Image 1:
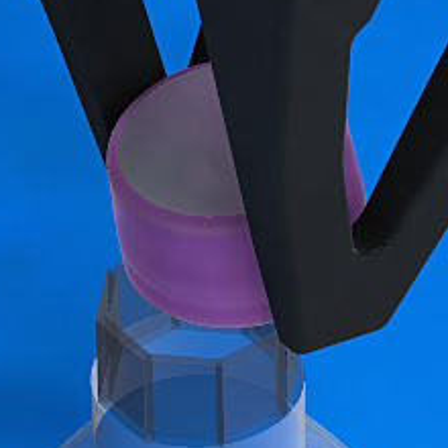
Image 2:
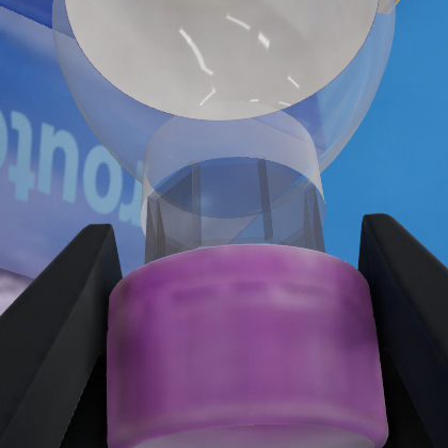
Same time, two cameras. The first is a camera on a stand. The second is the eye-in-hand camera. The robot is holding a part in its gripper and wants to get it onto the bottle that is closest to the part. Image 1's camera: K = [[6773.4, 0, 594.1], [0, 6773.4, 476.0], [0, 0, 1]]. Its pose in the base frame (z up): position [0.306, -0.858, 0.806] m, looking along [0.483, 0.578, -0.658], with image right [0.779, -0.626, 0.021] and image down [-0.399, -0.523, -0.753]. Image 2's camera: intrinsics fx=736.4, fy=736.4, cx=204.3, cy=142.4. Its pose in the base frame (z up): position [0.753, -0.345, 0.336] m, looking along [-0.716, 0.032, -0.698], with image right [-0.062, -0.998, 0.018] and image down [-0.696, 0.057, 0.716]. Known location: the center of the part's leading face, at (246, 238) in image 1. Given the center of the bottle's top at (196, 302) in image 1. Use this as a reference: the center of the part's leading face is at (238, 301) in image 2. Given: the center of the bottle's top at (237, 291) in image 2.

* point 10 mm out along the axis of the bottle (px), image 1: (194, 238)
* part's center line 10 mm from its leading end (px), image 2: (243, 388)
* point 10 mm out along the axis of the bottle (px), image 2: (241, 363)
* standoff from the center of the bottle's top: 6.2 mm
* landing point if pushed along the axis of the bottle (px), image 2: (235, 257)
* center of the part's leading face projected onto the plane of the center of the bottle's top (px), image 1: (247, 278)

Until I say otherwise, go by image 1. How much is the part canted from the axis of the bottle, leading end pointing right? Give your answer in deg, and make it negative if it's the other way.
8

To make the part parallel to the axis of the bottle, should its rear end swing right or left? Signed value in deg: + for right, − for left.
8

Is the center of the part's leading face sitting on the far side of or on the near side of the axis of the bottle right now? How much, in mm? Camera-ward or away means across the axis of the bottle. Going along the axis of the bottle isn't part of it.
4.4 mm to the far side

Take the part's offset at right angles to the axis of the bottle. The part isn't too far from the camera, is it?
Yes, it is.

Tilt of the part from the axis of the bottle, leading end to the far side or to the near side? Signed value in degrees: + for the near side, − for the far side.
-6

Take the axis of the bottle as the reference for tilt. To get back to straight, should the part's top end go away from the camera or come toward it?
Away
